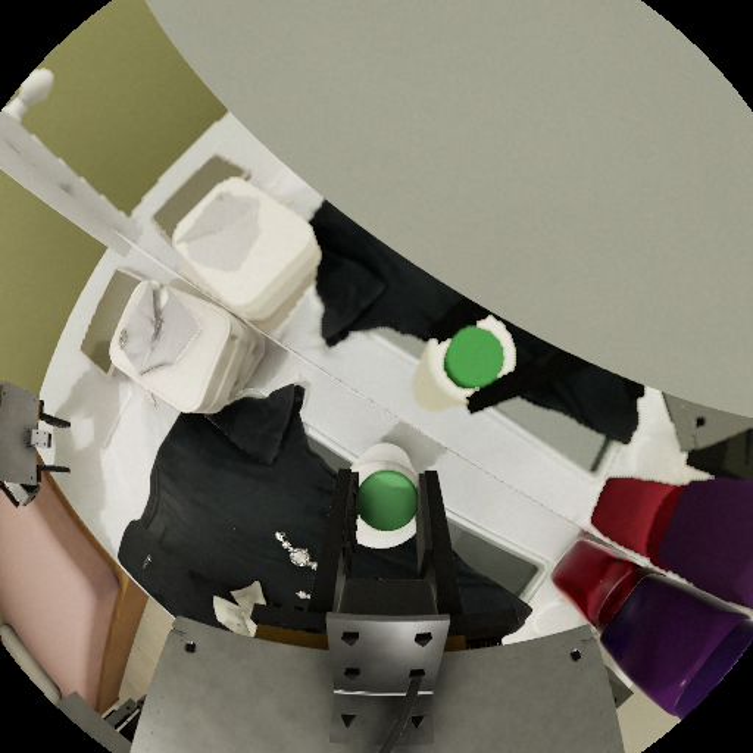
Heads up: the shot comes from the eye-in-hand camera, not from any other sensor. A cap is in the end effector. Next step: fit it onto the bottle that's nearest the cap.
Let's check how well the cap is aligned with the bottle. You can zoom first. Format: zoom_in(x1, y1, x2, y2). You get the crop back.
zoom_in(300, 380, 450, 530)
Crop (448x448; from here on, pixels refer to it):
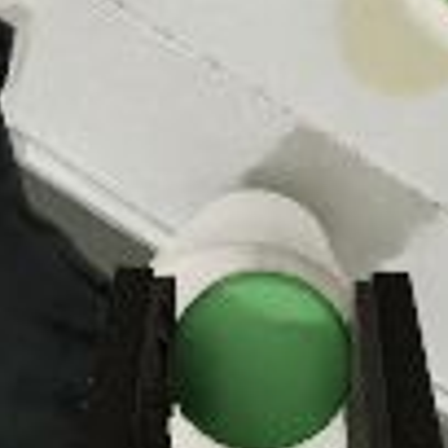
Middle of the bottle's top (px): (238, 398)
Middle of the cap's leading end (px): (260, 346)
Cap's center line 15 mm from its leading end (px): (260, 357)
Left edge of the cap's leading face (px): (177, 345)
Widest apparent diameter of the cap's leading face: 165 px
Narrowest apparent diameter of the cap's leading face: 159 px
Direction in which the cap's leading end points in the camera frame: [0.03, 0.25, 0.97]
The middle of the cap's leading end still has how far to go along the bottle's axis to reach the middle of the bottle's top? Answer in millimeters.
Hard to tell from this far: probably 12 to 34 mm. A closer look would help.
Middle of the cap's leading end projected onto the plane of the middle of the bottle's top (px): (260, 326)
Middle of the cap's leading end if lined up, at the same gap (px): (235, 424)
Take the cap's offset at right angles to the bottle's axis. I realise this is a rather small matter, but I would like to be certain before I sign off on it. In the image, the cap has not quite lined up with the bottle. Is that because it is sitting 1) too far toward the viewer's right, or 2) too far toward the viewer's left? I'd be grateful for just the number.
1
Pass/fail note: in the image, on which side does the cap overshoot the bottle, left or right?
Right
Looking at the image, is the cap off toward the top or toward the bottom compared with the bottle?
It's off toward the top of the image.
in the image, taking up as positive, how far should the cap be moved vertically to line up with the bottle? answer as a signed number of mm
-16.2 mm
